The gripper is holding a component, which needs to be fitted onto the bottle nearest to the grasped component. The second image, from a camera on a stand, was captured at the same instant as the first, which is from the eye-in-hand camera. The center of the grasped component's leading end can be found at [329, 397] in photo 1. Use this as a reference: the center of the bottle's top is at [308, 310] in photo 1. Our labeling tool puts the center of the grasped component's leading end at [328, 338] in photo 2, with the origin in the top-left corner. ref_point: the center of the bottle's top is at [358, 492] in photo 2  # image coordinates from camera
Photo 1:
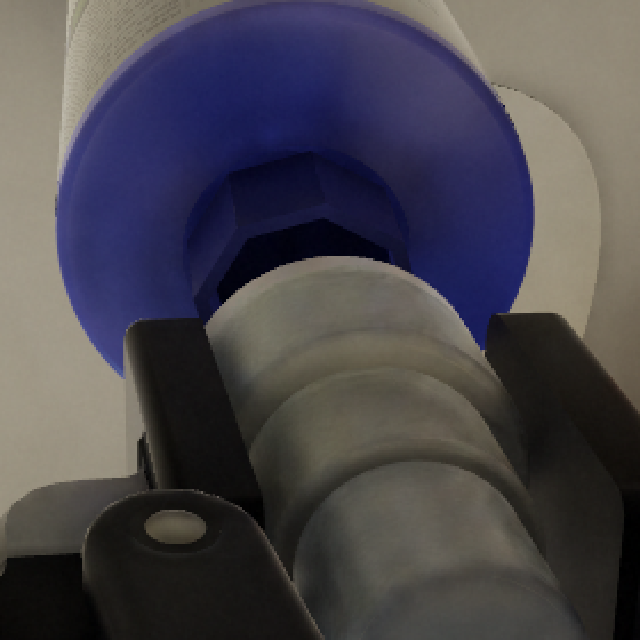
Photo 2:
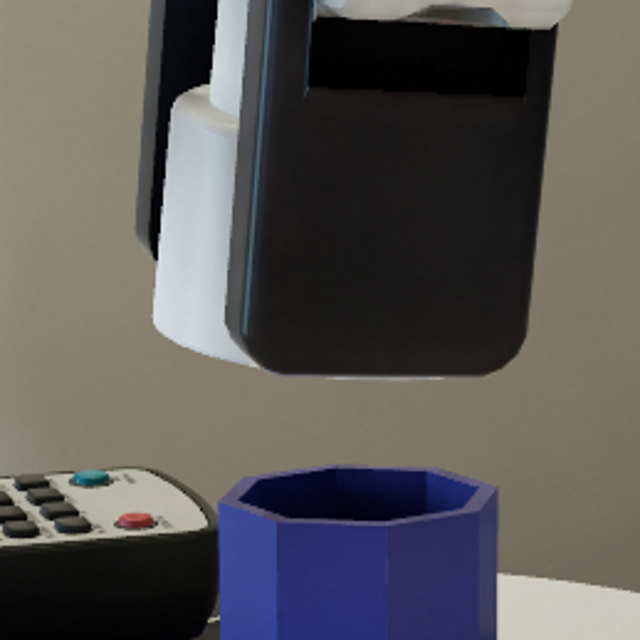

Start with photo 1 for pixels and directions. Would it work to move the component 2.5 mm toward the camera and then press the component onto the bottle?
No. Swing the component's back end 5° left and 5° away from the camera, pivoting on its leading end. Then make that move, and guide it straight on.
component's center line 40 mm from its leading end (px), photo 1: [433, 624]
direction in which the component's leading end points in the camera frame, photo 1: [-0.01, -0.28, 0.96]
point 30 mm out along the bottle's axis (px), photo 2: [351, 111]
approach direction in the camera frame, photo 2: [0.03, 0.96, 0.28]
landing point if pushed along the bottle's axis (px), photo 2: [331, 496]
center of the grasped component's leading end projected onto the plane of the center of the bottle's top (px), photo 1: [314, 332]
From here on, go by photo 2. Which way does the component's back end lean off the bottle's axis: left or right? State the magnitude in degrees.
right, 7°
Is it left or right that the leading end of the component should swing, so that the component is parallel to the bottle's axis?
right
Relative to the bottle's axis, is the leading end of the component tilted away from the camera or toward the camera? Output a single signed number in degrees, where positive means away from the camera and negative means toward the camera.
2
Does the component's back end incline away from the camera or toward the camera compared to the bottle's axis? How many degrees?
toward, 2°
